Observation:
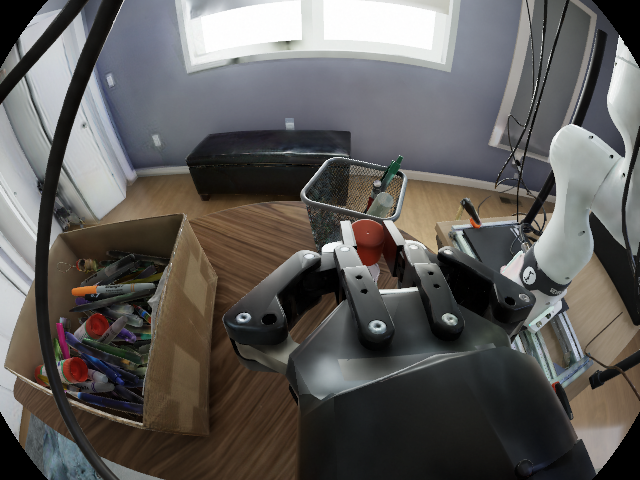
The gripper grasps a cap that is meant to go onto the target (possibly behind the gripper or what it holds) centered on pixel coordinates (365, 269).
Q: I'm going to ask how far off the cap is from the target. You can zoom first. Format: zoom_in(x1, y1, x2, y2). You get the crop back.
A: zoom_in(300, 210, 400, 310)
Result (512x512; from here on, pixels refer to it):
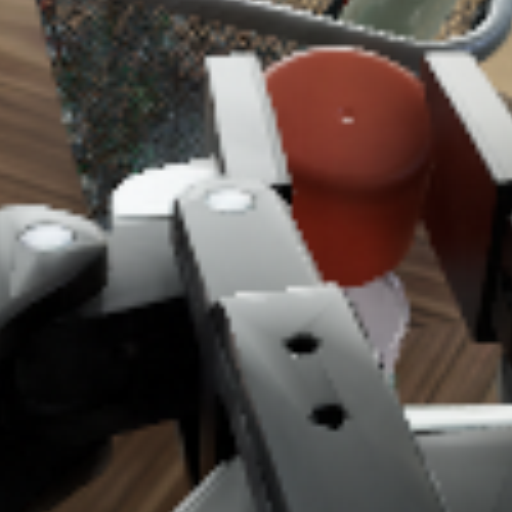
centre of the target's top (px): (334, 304)
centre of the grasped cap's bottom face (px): (325, 213)
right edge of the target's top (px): (408, 320)
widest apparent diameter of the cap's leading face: 183 px
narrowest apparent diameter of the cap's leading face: 145 px
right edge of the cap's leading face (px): (415, 233)
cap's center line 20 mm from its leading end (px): (344, 121)
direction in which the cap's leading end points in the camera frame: [0.01, 0.64, 0.77]
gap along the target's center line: 20.1 mm
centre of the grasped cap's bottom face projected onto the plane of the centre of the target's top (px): (308, 298)
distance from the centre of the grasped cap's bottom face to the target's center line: 4.2 mm
